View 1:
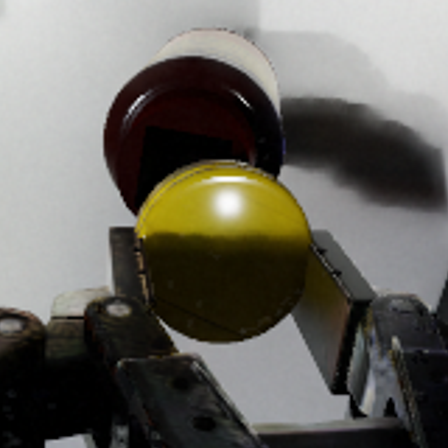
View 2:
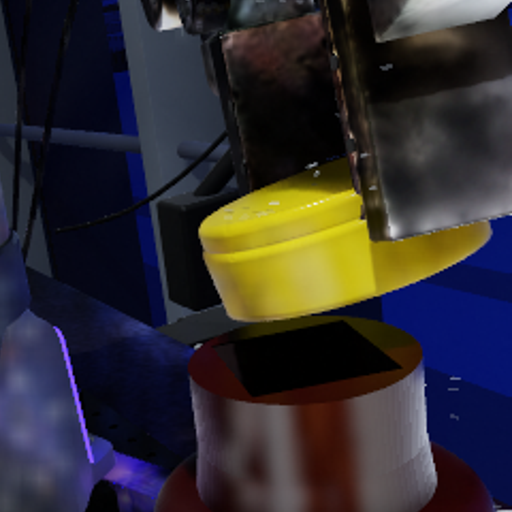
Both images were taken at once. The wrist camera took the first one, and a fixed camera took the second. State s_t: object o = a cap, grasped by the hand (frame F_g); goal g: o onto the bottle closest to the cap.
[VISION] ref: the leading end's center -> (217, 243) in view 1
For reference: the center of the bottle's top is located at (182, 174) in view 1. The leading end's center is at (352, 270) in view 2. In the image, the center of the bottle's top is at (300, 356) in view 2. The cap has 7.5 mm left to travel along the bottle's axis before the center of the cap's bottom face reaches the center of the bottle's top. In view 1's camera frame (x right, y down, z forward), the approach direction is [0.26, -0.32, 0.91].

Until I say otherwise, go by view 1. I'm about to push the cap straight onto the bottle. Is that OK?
No. Tilt the cap's tail end 9° to the left and 11° further from the camera, pivoting on its leading end. Shift the cap 12.1 mm to the left and 12.0 mm nearer to the camera. Then slide it straight on.
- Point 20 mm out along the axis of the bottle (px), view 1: (172, 201)
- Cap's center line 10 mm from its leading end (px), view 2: (331, 210)
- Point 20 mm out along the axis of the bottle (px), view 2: (288, 226)
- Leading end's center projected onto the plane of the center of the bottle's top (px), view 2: (355, 315)
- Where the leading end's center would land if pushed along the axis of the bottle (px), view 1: (219, 232)
